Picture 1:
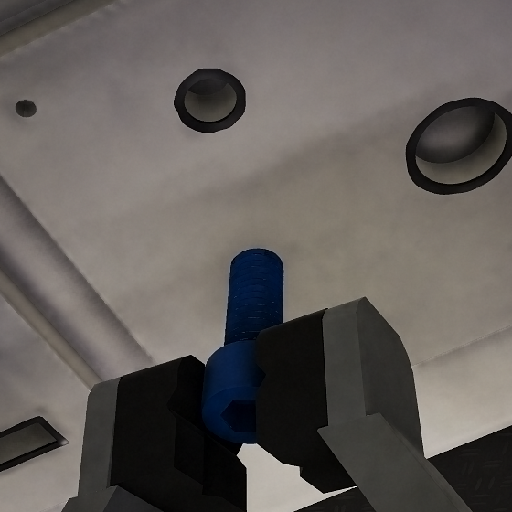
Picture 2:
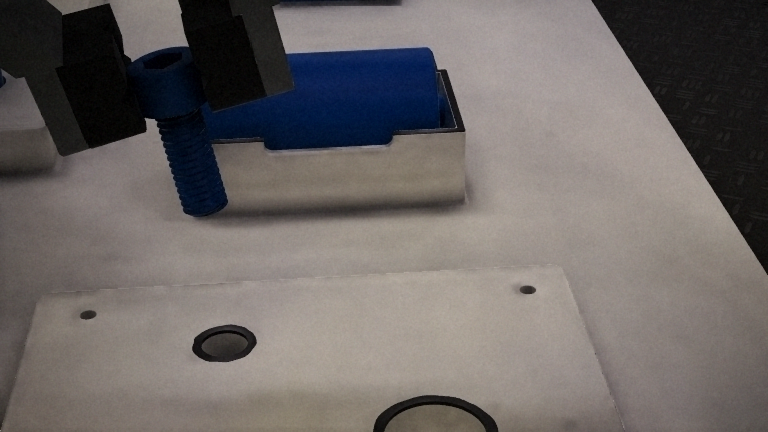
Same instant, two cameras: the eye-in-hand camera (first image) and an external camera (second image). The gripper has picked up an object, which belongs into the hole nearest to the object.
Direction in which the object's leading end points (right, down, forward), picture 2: [0.20, 0.87, 0.46]
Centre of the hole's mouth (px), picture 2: [224, 343]
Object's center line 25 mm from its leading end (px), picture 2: [167, 77]

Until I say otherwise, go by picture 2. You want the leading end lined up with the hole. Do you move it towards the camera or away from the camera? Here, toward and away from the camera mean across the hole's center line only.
Away
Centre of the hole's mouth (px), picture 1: [210, 101]
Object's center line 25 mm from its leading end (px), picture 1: [250, 398]
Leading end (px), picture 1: [257, 267]
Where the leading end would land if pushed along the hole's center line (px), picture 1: [230, 139]

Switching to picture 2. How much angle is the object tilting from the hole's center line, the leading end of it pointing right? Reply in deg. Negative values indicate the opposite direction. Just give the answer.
+10

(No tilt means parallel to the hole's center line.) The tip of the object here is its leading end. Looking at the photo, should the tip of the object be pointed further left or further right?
It should be pointed further left.

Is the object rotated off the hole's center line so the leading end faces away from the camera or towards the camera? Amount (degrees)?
Towards, 3°
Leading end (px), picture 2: [205, 206]
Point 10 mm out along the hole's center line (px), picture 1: [216, 133]
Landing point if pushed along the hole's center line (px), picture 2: [221, 369]
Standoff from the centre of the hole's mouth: 35 mm

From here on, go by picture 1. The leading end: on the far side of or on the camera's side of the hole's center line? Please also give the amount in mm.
Far side, 9 mm

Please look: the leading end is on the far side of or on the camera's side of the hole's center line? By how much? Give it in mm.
Far side, 9 mm
